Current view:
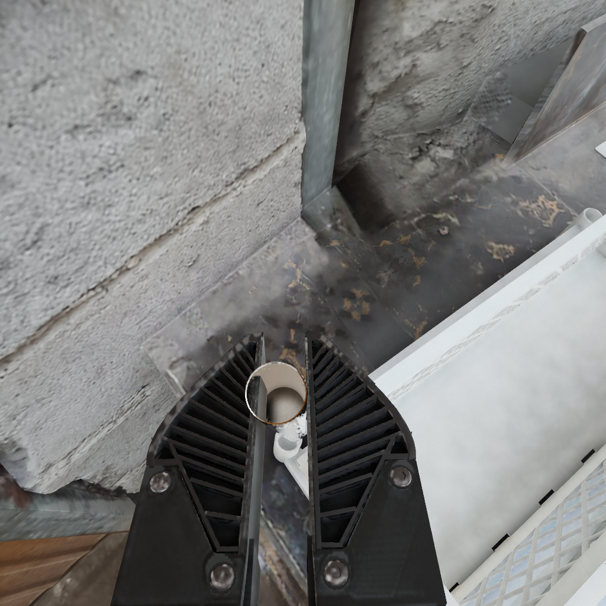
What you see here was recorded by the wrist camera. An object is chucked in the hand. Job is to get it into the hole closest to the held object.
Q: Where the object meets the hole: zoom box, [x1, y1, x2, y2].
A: [260, 370, 360, 470]
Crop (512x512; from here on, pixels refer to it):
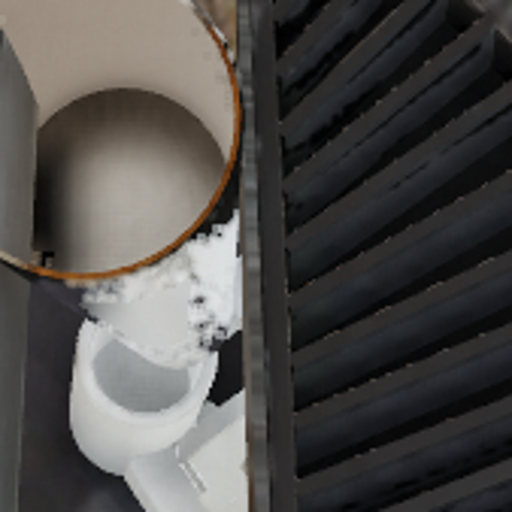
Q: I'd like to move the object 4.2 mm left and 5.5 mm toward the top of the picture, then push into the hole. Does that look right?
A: No. That move goes the wrong way. Tilt the object's top 4.4° right and 8.5° toward the top of the picture, pivoting on its lower end. Shift the object 4.2 mm left and 5.5 mm toward the bottom of the picture. Then slide it straight in.
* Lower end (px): (177, 311)
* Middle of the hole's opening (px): (146, 354)
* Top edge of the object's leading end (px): (177, 255)
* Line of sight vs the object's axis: 2.5°
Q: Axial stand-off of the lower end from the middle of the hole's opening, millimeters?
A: Hard to tell when looking along the axis: probably 0 to 13 mm. A side view would help.
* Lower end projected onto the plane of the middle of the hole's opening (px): (176, 315)
